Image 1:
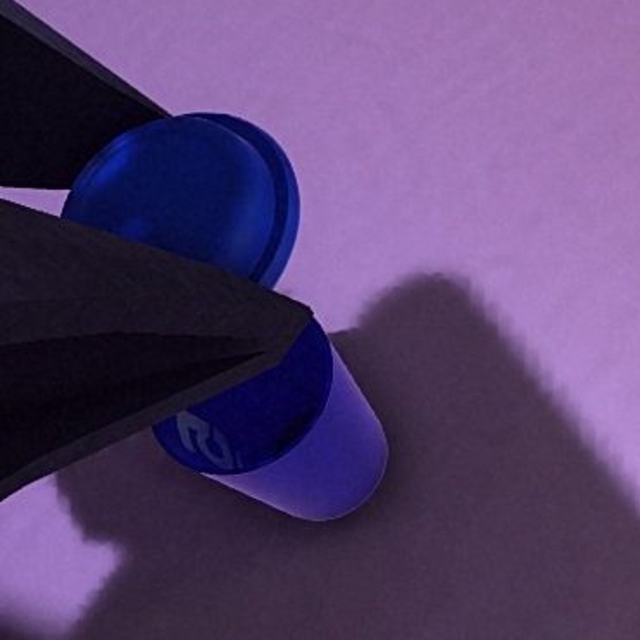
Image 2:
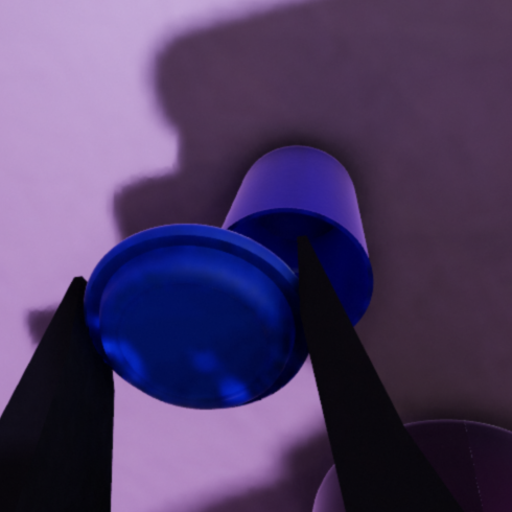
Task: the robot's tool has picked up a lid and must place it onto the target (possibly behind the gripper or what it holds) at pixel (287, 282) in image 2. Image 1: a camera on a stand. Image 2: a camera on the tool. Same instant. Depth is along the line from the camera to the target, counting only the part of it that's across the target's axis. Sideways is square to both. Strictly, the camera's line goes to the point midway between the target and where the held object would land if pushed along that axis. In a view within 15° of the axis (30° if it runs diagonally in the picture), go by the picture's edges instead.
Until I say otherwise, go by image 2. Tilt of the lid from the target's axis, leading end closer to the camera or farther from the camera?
Closer
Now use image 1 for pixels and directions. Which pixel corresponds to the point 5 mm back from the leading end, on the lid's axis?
(159, 218)
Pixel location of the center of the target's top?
(238, 381)
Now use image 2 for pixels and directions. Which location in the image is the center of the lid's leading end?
(198, 316)
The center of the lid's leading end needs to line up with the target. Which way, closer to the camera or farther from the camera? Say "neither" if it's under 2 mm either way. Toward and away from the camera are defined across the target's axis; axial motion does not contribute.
neither
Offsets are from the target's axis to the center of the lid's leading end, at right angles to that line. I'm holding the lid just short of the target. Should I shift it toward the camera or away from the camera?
I should shift it away from the camera.
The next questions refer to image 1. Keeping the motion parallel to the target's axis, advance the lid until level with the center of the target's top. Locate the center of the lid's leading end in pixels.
(240, 300)
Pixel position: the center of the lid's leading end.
(181, 238)
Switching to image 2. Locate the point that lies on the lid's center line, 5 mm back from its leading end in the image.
(193, 336)
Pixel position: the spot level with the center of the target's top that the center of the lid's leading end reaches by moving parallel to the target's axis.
(212, 261)
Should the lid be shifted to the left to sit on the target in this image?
No
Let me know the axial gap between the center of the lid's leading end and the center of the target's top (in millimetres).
17.5
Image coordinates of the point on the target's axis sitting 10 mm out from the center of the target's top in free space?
(284, 313)
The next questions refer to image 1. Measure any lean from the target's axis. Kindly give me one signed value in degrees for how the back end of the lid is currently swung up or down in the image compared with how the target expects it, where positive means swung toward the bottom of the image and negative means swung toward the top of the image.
+3.8°
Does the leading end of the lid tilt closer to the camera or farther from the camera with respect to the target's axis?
Closer
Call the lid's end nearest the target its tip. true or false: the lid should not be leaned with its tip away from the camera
false
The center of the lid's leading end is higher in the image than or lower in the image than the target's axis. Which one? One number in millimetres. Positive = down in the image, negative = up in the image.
-9.2
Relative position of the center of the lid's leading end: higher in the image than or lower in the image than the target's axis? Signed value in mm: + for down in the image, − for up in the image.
-9.2
